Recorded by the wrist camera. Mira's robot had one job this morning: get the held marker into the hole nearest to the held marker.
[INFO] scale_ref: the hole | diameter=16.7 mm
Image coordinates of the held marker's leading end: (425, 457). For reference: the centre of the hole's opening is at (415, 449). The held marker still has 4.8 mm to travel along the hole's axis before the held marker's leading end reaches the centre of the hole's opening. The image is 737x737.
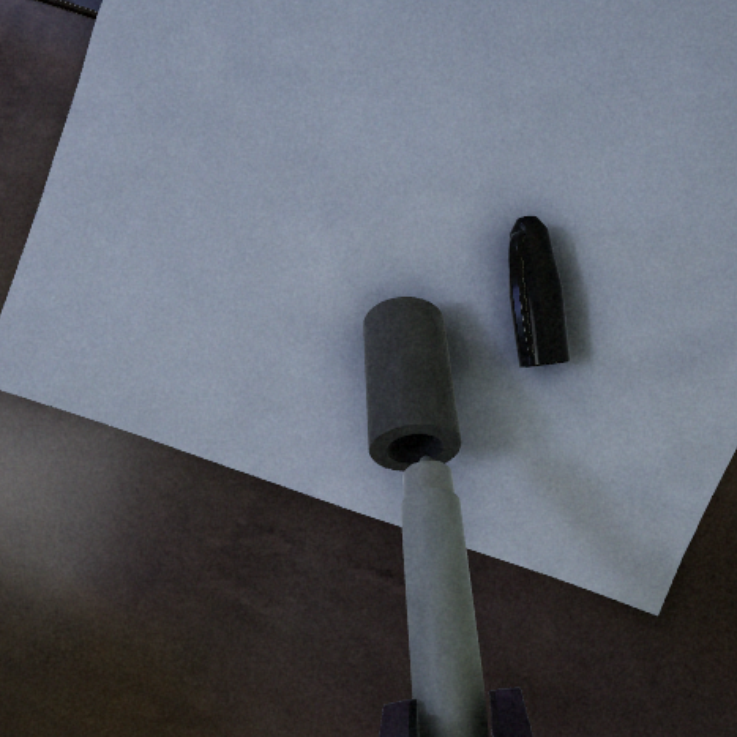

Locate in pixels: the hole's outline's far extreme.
(417, 463)

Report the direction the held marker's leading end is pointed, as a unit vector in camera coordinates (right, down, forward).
[-0.10, -0.74, 0.67]

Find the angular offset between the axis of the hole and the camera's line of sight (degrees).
59°

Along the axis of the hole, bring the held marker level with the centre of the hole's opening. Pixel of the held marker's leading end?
(424, 442)

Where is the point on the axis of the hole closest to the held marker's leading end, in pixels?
(416, 463)

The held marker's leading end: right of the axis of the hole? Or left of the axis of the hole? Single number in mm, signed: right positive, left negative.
2.8

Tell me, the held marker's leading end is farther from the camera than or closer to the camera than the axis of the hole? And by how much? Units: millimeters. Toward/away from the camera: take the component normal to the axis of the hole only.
Closer, 3.2 mm

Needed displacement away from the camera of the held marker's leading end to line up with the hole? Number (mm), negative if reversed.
3.2

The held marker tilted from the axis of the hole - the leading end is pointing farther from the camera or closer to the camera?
Farther
